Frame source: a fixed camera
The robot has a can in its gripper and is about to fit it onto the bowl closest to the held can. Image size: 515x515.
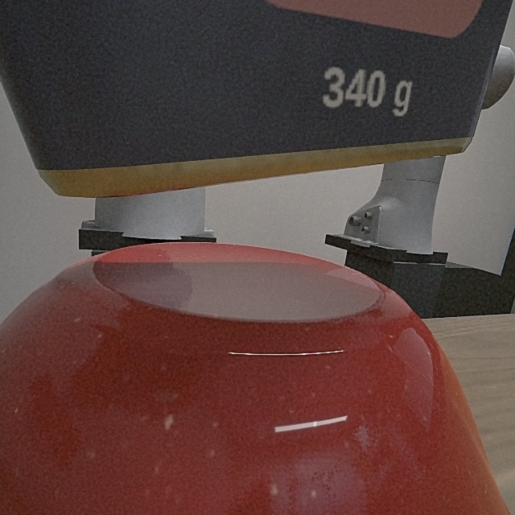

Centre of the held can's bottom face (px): (281, 163)
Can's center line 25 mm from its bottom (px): (279, 38)
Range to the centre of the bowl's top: 8.6 cm
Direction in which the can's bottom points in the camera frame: [0.05, 0.91, 0.41]
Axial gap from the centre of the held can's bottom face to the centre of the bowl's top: 30.3 mm
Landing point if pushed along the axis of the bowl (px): (266, 279)
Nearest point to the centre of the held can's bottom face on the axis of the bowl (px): (253, 167)
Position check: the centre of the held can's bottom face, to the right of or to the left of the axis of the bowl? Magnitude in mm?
Right, 7.2 mm
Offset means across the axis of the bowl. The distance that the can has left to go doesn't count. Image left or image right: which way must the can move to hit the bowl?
Image left
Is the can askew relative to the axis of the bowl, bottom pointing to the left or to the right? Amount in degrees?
Right, 9°
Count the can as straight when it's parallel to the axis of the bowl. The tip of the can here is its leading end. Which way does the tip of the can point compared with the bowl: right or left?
Right
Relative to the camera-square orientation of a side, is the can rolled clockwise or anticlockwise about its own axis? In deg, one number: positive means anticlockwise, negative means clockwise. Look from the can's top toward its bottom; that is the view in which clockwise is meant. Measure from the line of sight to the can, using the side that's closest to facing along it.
+33
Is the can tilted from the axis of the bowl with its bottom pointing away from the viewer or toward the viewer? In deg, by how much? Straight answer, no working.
Away, 14°
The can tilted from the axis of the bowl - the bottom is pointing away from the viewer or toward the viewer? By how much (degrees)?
Away, 14°
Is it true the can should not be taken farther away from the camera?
No
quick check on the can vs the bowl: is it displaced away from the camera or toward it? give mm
toward the camera, 13.9 mm
